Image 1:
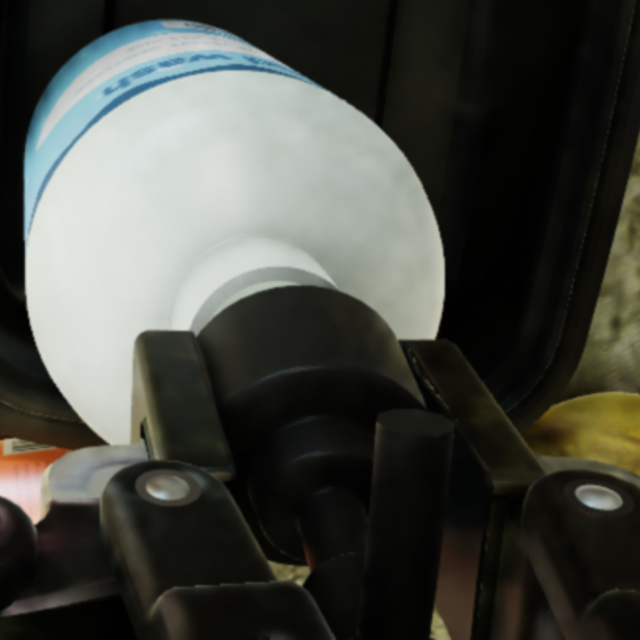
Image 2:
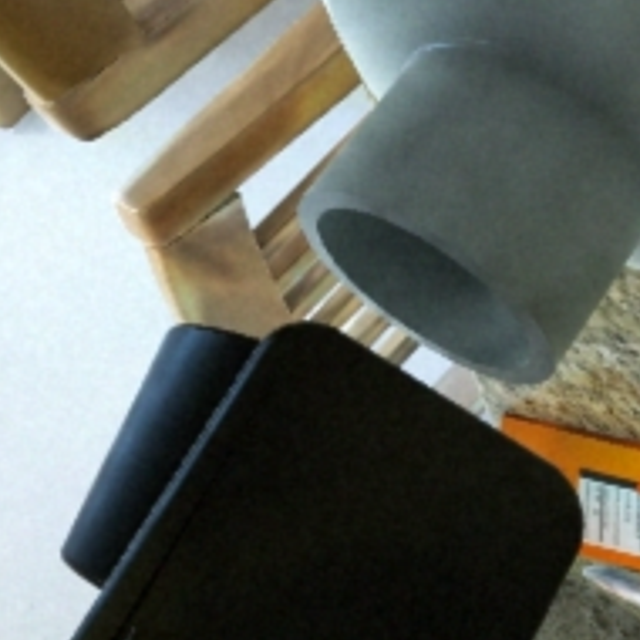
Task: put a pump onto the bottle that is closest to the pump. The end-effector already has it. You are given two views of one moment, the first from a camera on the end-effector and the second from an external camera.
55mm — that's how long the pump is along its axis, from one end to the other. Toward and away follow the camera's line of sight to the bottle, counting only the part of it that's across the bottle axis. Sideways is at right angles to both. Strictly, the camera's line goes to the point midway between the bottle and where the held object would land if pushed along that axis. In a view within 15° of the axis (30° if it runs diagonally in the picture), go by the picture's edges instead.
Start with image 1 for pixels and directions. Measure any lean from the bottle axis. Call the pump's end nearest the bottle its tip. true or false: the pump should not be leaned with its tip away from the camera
false
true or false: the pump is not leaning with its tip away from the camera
true
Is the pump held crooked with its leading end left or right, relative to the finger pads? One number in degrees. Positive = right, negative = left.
0
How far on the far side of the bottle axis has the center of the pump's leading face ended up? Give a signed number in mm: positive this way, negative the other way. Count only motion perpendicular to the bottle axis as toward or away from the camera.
-0.4
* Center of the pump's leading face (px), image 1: [291, 379]
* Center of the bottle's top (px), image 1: [275, 354]
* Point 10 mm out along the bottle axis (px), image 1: [290, 379]
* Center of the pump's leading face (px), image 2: [330, 400]
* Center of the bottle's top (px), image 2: [417, 291]
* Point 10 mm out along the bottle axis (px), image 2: [345, 389]
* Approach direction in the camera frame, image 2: [0.62, -0.74, 0.26]
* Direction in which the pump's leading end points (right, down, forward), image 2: [0.41, -0.87, 0.27]
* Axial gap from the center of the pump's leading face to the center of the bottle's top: 11.4 mm
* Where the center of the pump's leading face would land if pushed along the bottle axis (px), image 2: [413, 289]
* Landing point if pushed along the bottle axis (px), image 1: [274, 351]
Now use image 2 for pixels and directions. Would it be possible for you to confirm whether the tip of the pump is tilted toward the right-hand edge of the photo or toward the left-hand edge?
It is tilted toward the left-hand edge.
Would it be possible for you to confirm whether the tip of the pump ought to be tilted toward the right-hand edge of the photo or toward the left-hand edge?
It ought to be tilted toward the right-hand edge.
